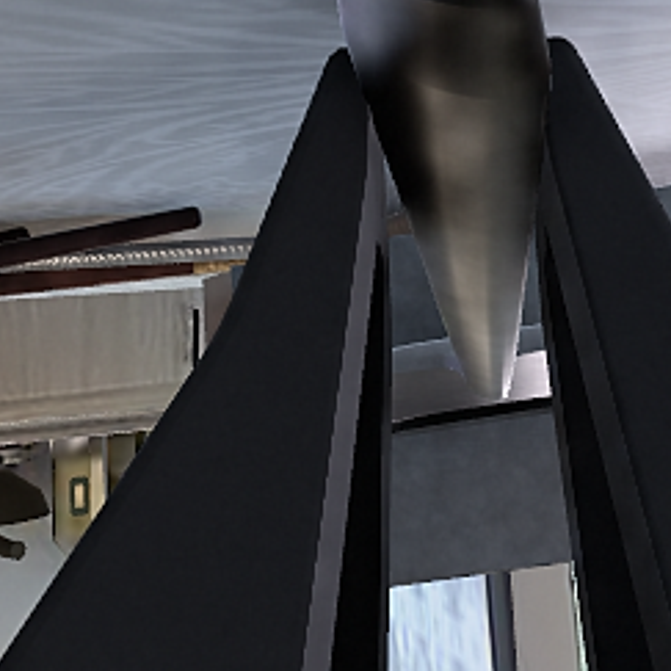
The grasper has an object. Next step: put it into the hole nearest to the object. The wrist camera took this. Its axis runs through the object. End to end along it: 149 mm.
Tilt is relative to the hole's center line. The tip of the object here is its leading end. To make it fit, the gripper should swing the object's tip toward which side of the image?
Right

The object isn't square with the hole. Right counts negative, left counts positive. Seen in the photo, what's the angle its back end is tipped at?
-10°

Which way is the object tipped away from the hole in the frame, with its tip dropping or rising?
dropping

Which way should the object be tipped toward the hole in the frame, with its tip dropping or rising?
rising

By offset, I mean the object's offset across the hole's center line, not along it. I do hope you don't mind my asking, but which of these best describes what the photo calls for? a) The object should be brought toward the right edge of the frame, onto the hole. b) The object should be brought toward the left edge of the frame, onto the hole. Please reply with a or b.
b

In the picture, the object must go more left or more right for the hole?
More left

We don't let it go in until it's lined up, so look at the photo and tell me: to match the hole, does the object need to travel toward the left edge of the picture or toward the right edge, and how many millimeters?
Toward the left edge, 0.8 mm
